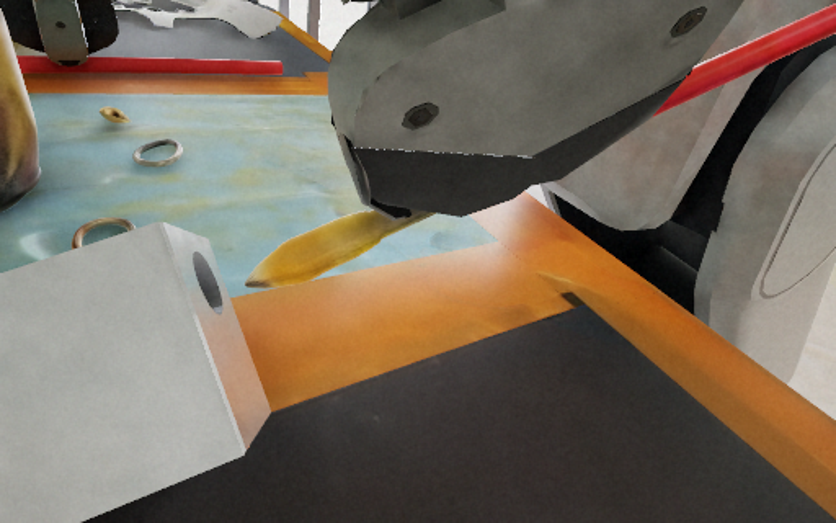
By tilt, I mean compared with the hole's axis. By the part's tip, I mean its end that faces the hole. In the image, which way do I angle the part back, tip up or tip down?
Tip up
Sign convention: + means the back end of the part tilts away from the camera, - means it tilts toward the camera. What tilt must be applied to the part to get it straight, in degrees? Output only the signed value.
+4
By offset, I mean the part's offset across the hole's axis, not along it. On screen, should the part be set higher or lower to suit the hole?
higher
